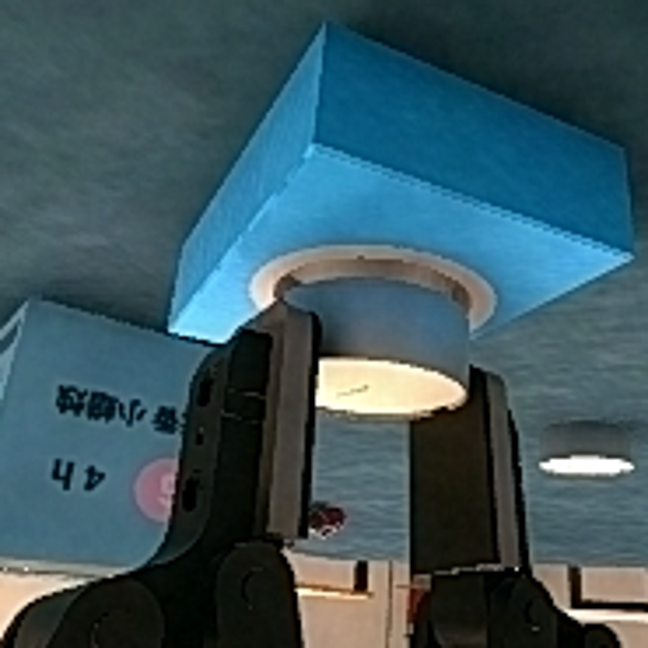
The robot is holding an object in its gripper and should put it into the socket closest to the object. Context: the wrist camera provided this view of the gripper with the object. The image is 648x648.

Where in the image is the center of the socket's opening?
(372, 302)
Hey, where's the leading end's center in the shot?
(371, 318)
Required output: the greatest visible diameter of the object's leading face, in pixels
196
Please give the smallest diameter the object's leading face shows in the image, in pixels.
75
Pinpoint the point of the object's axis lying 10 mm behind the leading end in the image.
(368, 367)
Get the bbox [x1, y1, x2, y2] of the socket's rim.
[273, 257, 471, 338]
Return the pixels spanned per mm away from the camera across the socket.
2.0
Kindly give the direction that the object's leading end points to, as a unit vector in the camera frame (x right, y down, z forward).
[0.06, -0.90, 0.42]
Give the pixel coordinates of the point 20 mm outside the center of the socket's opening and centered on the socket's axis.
(366, 399)
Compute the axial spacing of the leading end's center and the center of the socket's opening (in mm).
4.1
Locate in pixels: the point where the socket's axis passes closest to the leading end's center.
(371, 321)
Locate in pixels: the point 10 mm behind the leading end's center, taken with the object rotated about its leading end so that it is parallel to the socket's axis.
(368, 367)
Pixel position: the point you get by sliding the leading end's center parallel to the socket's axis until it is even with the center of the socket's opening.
(372, 299)
